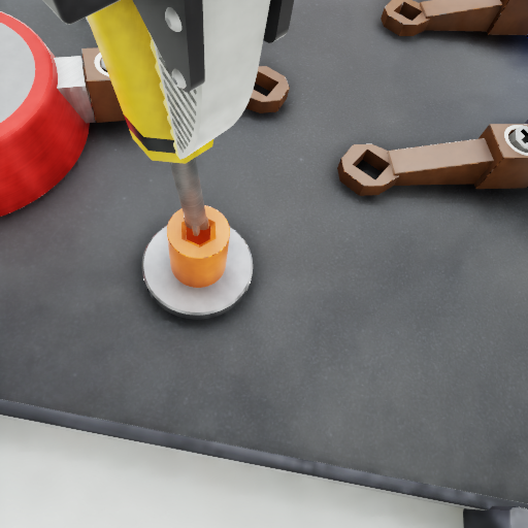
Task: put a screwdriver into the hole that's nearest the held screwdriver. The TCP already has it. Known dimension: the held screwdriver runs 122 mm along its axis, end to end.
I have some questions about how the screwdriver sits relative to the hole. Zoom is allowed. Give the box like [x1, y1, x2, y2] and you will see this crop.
[130, 170, 240, 280]
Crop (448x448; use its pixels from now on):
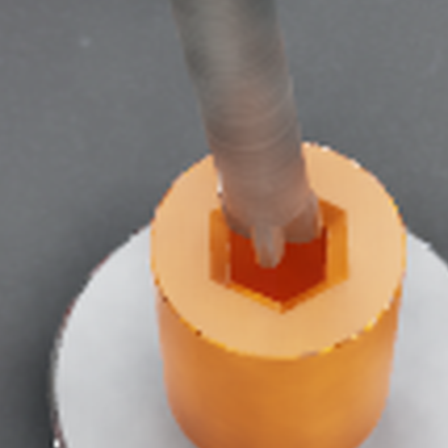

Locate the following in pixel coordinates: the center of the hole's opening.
(279, 244)

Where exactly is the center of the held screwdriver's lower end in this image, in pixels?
(276, 234)

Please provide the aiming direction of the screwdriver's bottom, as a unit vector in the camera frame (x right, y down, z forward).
[-0.04, 0.38, 0.92]

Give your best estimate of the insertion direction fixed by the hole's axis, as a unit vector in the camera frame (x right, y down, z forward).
[-0.14, 0.45, 0.88]

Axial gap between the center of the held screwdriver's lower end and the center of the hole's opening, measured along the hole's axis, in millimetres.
2 mm

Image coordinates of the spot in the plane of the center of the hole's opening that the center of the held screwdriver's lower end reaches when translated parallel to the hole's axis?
(276, 242)

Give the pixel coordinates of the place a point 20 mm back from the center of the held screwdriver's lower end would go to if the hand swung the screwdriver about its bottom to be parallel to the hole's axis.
(277, 128)

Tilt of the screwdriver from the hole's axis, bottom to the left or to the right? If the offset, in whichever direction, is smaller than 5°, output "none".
Right

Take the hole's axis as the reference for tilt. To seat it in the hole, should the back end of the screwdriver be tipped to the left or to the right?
right

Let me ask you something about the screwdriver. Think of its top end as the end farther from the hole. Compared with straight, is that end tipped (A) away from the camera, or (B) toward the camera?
B

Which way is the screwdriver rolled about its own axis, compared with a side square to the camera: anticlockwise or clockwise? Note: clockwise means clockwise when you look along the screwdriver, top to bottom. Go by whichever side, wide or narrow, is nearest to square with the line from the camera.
Anticlockwise

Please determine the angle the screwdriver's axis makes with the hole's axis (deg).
7°
